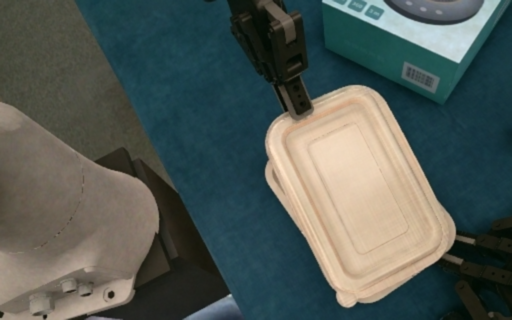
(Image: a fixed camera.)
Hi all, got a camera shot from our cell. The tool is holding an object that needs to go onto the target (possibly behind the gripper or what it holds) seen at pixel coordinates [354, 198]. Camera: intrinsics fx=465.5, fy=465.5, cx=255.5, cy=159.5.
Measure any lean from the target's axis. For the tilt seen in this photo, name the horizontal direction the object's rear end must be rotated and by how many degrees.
Left, 17°
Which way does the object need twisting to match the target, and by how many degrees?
Counterclockwise, 8°
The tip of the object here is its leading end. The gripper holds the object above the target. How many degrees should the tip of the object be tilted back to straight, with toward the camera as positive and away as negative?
+10°
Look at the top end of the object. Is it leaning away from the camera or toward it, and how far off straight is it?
Toward the camera, 10 degrees
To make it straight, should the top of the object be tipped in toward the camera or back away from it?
It should be tipped 10 degrees back away from the camera.
